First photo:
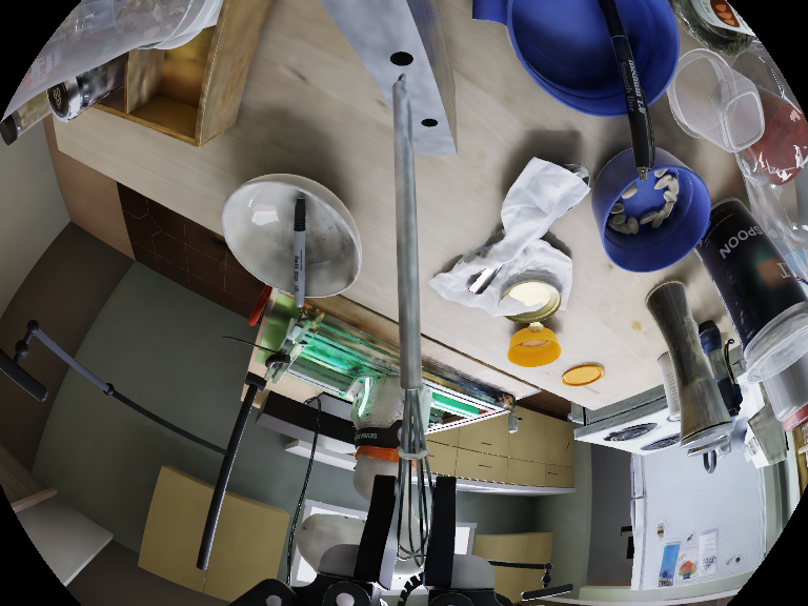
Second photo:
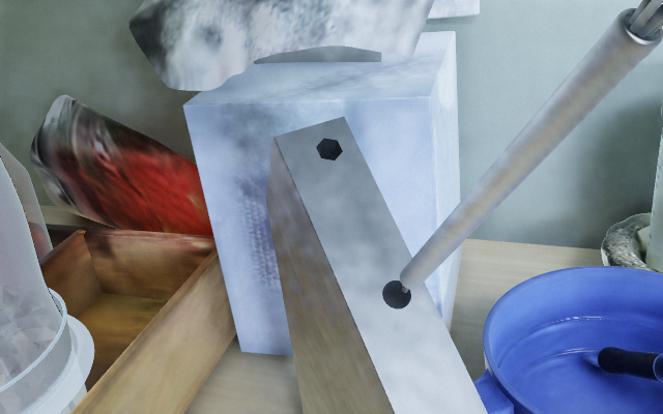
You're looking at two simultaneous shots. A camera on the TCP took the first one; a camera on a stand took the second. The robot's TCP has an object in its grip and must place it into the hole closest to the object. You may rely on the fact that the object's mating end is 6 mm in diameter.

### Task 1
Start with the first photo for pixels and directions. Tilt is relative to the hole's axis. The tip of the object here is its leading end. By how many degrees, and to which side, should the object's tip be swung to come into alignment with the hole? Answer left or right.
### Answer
3.1 degrees, right
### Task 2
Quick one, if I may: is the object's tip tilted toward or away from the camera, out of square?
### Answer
Away
